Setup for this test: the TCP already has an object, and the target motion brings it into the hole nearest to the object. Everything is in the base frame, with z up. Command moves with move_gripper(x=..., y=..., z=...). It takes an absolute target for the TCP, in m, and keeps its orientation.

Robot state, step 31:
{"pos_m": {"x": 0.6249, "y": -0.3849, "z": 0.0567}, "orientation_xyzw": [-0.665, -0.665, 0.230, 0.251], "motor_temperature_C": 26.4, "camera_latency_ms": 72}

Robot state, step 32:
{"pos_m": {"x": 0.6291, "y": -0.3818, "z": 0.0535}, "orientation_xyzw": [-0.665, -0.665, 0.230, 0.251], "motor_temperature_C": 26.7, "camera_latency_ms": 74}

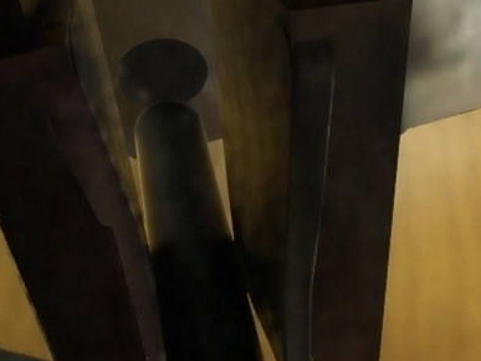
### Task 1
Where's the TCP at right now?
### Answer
{"x": 0.6291, "y": -0.3818, "z": 0.0535}
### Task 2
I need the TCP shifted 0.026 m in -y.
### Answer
move_gripper(x=0.6291, y=-0.4078, z=0.0535)
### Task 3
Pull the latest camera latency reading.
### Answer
74 ms
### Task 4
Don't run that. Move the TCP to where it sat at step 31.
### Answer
move_gripper(x=0.6249, y=-0.3849, z=0.0567)
